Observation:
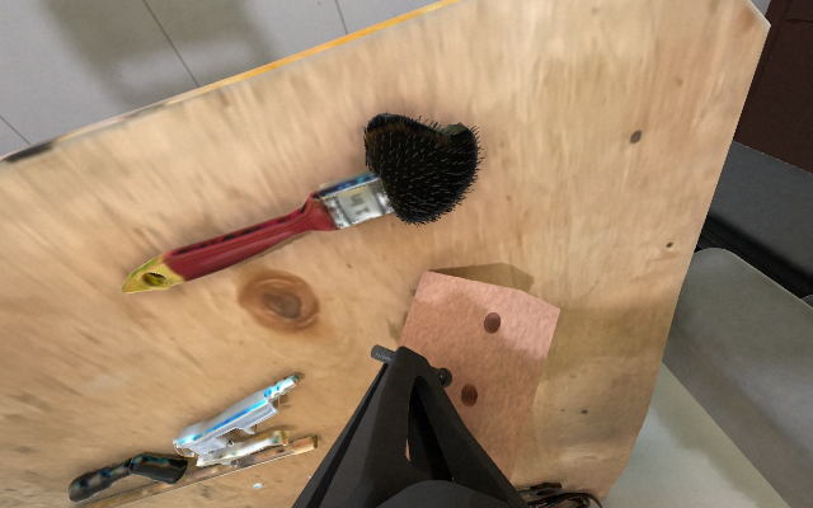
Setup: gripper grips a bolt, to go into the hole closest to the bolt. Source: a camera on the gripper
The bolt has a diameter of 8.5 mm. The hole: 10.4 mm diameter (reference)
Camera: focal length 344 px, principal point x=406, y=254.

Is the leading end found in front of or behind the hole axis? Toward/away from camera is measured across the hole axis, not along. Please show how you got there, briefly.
Leading end at x=447, y=379, hole at x=468, y=395
Gap along the axis ≈ 12.2 mm
Pushed straight in, it lands at x=466, y=383
Its miss has a component of 4.2 px away from the viewer
Scale that way ≈ 1.58 px/mm
Offset = 4.2 / 1.58 = 2.7 mm
=> behind
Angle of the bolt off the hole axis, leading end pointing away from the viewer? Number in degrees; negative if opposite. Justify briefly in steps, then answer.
Leading end at x=447, y=379
30 mm back along its center line: x=395, y=359
If it were straight, that would be at x=394, y=367
The difference has a component of 1.2 px away from the viewer
At about 1.36 px/mm, that's 1.2 / 1.36 = 0.9 mm
Its rear end leans asin(0.9 / 30) = 2° that way, so its leading end points toward the viewer
=> -2
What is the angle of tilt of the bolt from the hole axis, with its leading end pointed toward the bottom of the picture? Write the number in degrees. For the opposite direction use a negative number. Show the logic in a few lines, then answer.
Leading end at x=447, y=379
30 mm back along its center line: x=395, y=359
If it were straight, that would be at x=394, y=367
The difference has a component of 8.3 px toward the top of the picture
At about 2.52 px/mm, that's 8.3 / 2.52 = 3.3 mm
Its rear end leans asin(3.3 / 30) = 6° that way, so its leading end points toward the bottom of the picture
=> 6
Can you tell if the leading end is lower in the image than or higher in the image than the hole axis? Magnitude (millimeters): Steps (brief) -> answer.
Leading end at x=447, y=379, hole at x=468, y=395
Gap along the axis ≈ 12.2 mm
Pushed straight in, it lands at x=466, y=383
Its miss has a component of 10.8 px toward the top of the picture
Scale that way ≈ 2.26 px/mm
Offset = 10.8 / 2.26 = 4.8 mm
=> higher, 4.8 mm
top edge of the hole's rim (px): x=470, y=383
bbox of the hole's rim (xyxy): [460, 383, 477, 407]
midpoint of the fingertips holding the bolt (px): x=406, y=357
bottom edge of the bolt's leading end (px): x=445, y=389
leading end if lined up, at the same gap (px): x=449, y=391
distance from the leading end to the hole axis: 5.5 mm
